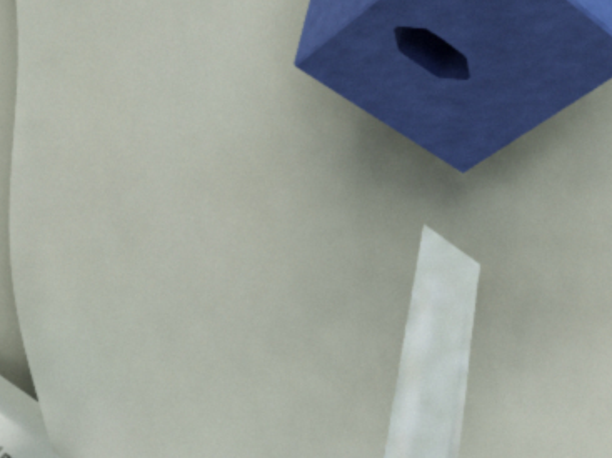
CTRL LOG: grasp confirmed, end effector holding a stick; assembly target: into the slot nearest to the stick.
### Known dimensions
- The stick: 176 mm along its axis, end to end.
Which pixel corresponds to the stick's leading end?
(452, 245)
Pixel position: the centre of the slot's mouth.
(432, 53)
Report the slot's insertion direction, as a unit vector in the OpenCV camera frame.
[0.01, -0.76, 0.65]
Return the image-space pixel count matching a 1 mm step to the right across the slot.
7.8
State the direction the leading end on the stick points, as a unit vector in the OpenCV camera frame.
[0.01, -0.65, 0.76]
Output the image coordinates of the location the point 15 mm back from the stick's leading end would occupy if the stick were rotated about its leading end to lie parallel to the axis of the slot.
(439, 362)
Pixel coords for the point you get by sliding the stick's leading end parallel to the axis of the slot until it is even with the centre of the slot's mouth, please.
(472, 55)
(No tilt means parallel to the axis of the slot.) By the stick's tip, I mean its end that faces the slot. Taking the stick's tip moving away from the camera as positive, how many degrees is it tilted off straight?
9°
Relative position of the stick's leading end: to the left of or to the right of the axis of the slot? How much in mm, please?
5.1 mm right
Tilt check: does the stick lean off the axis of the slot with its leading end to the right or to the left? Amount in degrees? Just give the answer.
2° right
